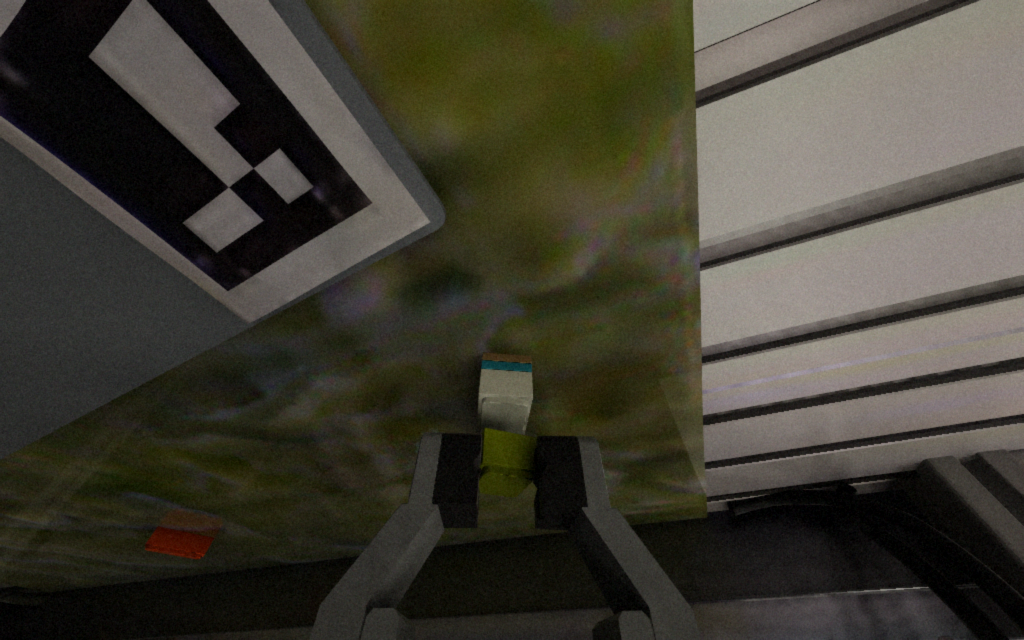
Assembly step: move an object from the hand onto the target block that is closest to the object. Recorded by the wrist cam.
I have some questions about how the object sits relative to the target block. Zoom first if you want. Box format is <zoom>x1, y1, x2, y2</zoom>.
<zoom>420, 370, 580, 530</zoom>
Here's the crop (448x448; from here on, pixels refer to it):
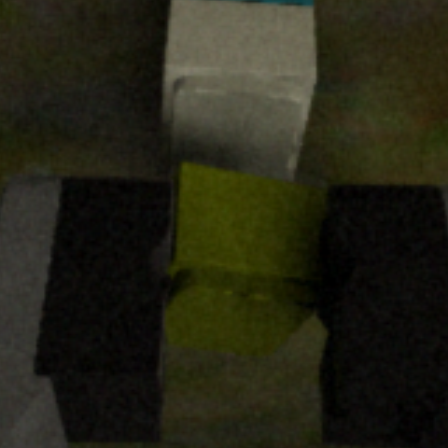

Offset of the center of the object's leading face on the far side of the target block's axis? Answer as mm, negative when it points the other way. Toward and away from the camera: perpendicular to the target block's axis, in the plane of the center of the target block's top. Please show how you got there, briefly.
Leading end at (230, 210), target block at (230, 152)
Gap along the axis ≈ 7.0 mm
Pushed straight on, it lands at (232, 151)
Its miss has a component of 1.1 px towards the camera
Scale that way ≈ 5.11 px/mm
Offset = 1.1 / 5.11 = 0.2 mm
Answer: -0.2

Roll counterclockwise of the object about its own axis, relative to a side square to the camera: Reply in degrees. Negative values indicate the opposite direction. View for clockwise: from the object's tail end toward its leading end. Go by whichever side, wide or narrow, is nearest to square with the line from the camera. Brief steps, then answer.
Across its leading end, its midline runs from (157, 197) to (301, 223)
Square to the camera, that would run from (154, 209) to (306, 211)
So it's rolled about 19° clockwise
Answer: -19

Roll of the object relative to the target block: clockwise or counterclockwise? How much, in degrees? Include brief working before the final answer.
Across its leading end, its midline runs from (157, 197) to (301, 223)
Matched to the target block, that would run from (154, 206) to (306, 214)
So it's rolled about 15° clockwise
Answer: clockwise, 15°

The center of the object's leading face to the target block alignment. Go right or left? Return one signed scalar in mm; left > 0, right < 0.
+0.2

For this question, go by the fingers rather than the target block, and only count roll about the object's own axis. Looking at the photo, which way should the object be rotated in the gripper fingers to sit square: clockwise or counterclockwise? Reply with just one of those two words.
counterclockwise

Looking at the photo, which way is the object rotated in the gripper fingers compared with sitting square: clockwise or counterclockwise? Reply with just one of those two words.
clockwise
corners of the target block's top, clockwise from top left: (171, 89), (305, 98), (281, 207), (164, 200)
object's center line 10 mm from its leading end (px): (228, 309)
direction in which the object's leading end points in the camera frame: [0.00, -0.69, 0.73]
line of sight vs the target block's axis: 58°
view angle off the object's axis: 63°
